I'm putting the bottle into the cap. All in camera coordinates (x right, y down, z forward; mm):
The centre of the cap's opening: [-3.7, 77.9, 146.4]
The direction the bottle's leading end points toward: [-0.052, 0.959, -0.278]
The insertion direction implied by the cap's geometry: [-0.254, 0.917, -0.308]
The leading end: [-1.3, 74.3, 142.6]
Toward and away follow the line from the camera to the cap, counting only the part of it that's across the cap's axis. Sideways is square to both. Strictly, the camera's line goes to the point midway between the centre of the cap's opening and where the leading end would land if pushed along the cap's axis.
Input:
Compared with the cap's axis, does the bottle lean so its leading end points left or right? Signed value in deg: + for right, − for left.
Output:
12

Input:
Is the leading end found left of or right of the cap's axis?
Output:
Right

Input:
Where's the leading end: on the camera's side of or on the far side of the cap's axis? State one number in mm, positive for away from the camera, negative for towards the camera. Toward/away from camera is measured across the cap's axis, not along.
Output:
-5

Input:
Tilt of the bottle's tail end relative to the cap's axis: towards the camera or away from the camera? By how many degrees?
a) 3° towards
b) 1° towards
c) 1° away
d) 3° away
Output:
a
